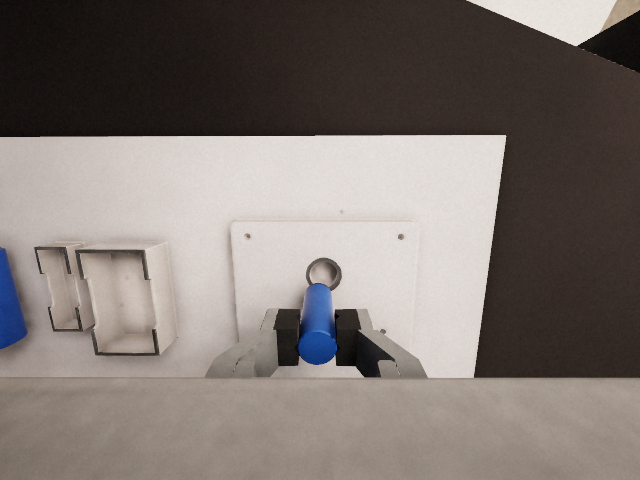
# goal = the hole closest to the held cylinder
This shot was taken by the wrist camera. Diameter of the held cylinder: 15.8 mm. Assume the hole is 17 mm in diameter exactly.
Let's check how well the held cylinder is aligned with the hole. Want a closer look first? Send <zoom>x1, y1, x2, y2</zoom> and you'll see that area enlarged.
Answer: <zoom>250, 230, 370, 350</zoom>
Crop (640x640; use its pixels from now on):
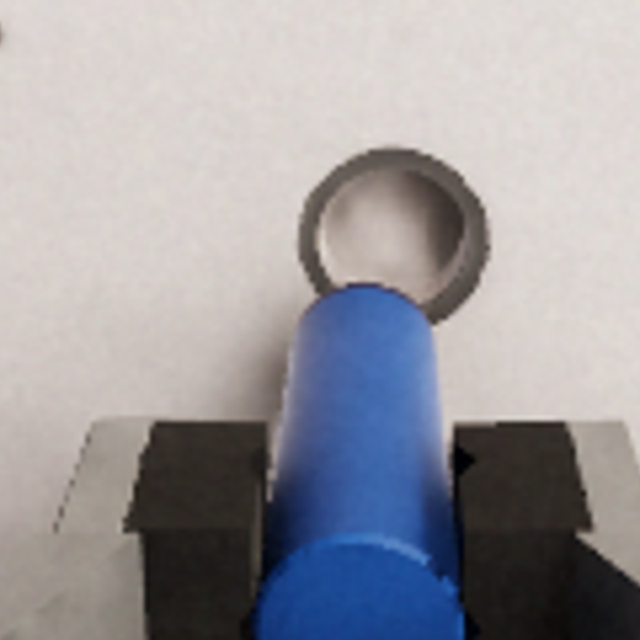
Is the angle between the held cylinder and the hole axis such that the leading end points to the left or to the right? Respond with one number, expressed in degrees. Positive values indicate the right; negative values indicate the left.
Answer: -1
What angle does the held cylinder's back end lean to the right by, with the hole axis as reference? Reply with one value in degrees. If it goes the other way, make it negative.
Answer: 1
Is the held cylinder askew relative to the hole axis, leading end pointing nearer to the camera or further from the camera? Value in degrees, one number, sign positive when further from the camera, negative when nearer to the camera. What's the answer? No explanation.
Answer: -1
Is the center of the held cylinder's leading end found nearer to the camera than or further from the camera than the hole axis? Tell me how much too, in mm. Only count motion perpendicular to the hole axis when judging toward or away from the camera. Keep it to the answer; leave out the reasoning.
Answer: further, 9.7 mm
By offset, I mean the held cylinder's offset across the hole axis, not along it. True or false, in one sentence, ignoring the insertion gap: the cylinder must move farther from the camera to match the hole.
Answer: False, it must not move farther from the camera.
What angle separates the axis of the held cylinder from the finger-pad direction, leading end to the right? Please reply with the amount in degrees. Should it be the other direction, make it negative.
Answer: 0
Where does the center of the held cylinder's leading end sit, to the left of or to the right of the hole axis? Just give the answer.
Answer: left
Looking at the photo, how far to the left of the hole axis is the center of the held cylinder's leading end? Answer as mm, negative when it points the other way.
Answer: 2.9
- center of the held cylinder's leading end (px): (363, 347)
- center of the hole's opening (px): (392, 240)
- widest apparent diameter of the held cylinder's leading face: 144 px
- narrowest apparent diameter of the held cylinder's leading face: 133 px
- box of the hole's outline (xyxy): [317, 168, 467, 311]
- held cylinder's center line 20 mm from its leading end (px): (362, 437)
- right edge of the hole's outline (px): (468, 243)
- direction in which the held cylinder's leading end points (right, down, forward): [0.00, -0.22, 0.98]
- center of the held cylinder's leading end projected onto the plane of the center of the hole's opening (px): (365, 320)
